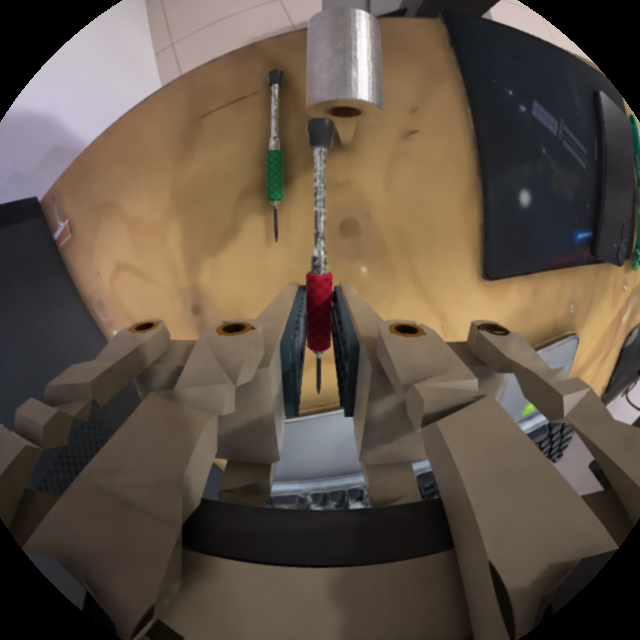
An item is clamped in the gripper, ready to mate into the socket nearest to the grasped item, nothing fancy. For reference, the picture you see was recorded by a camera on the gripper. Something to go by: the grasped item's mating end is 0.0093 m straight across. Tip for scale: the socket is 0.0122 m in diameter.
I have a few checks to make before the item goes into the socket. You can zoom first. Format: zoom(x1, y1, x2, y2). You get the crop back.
zoom(240, 70, 420, 250)
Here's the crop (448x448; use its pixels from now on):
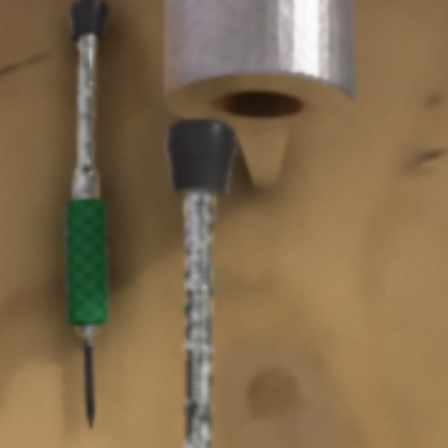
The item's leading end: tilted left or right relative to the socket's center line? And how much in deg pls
0°
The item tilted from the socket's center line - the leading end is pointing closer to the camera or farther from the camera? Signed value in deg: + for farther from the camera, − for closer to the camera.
2
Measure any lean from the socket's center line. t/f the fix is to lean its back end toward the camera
false
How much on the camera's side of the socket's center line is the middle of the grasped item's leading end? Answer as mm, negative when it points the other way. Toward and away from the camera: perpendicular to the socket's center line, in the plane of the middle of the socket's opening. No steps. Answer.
6
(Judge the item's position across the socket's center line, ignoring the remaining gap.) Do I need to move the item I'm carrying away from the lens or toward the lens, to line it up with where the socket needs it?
I need to move it away from the lens.
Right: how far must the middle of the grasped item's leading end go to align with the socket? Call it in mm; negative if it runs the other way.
8
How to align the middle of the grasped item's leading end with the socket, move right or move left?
right
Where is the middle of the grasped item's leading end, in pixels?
(200, 127)
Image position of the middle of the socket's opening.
(260, 105)
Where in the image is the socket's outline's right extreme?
(303, 107)
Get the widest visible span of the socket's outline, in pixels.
87
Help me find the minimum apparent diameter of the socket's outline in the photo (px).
26
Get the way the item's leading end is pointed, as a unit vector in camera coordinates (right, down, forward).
[0.01, -0.91, -0.41]
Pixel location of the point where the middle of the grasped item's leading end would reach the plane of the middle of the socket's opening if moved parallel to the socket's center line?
(201, 92)
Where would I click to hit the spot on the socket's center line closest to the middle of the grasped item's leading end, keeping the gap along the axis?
(260, 139)
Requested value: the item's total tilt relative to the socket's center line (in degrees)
2
